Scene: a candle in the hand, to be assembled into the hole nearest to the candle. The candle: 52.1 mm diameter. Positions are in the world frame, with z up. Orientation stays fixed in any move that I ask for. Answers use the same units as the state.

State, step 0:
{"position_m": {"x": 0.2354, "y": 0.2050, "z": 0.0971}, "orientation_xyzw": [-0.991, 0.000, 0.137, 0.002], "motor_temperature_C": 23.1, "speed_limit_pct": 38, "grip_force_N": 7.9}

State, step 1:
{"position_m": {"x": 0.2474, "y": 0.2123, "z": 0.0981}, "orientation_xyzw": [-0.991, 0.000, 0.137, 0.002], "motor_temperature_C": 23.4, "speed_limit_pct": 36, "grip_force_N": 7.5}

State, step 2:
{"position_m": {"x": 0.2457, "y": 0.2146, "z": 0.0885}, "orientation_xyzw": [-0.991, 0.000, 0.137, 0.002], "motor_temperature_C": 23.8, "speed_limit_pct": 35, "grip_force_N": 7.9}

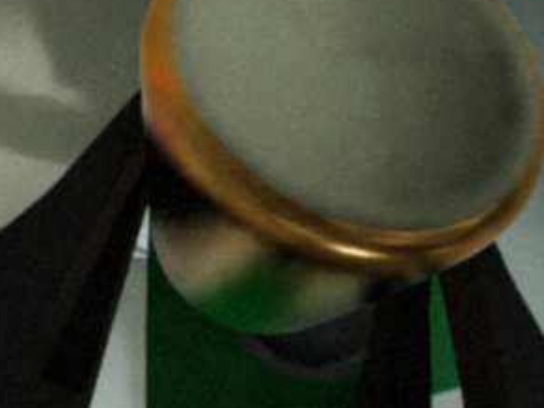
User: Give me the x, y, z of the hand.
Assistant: {"x": 0.2457, "y": 0.2146, "z": 0.0885}
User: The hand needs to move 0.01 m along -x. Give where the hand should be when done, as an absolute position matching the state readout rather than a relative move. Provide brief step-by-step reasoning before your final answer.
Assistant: Now at {"x": 0.2457, "y": 0.2146, "z": 0.0885}
Move by {"x": -0.0100, "y": 0.0000, "z": 0.0000}
x: 0.2457 - 0.0100 = 0.2357
y: 0.2146 + 0.0000 = 0.2146
z: 0.0885 + 0.0000 = 0.0885
Final answer: {"x": 0.2357, "y": 0.2146, "z": 0.0885}
